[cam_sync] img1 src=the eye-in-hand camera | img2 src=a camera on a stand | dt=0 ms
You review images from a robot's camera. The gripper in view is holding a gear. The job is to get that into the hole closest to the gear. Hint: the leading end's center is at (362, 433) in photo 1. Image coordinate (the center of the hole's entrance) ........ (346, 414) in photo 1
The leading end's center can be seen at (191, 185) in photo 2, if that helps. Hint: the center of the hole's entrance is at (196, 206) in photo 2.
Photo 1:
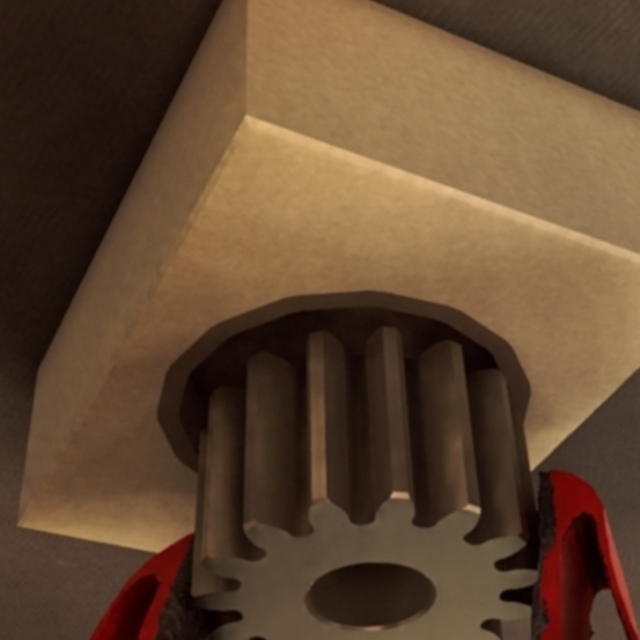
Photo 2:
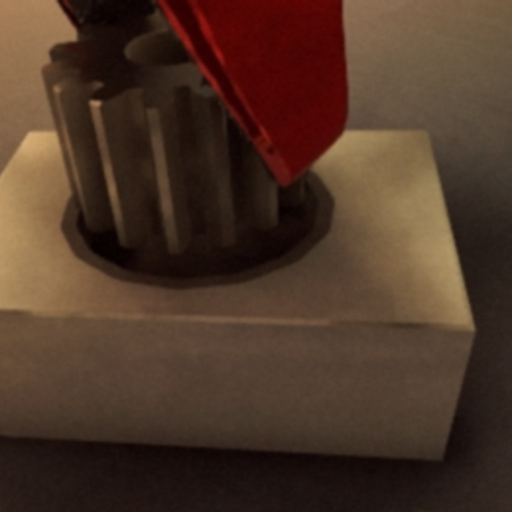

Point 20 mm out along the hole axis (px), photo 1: (352, 542)
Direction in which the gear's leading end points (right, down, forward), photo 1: [-0.08, -0.75, 0.65]
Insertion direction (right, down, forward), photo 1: [-0.09, -0.79, 0.61]
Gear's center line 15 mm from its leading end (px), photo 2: (181, 107)
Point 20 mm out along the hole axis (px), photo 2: (189, 100)
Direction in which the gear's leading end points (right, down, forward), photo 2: [0.10, 0.72, 0.69]
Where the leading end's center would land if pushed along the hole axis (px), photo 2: (192, 201)
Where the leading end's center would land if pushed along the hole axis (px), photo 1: (361, 412)
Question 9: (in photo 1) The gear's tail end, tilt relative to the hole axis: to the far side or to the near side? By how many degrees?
Near side, 3°
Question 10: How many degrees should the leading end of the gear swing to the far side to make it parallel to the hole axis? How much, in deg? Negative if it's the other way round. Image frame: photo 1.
-3
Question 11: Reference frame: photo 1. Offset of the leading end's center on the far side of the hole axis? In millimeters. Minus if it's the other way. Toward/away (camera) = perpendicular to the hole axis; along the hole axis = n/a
-0.1
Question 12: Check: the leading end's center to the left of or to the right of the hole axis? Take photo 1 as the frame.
Right
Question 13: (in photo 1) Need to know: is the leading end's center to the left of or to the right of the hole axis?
Right
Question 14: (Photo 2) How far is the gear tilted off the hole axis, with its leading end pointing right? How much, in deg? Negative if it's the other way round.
3
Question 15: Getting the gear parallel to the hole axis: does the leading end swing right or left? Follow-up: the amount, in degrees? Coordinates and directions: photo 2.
Left, 3°
